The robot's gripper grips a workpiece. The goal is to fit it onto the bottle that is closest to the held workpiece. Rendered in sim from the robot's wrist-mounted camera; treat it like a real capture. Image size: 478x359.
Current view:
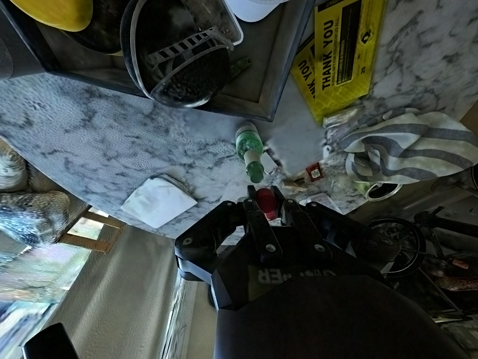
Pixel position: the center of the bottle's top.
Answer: (257, 178)
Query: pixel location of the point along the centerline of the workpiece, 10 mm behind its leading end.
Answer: (265, 201)
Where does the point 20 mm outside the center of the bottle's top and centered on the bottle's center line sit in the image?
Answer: (259, 188)
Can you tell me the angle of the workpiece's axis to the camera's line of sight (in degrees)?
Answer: 34°
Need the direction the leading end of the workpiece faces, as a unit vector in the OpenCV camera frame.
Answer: [0.00, -0.43, 0.90]
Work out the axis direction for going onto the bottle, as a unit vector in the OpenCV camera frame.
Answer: [-0.05, -0.62, 0.78]
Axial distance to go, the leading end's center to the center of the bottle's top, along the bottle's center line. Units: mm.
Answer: 34.4 mm
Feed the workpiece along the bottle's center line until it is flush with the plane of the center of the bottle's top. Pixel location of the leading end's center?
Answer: (258, 178)
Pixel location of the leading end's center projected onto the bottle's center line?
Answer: (261, 197)
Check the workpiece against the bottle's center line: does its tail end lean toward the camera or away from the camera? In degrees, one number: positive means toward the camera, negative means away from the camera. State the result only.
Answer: 13
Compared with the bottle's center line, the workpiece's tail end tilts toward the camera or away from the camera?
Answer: Toward
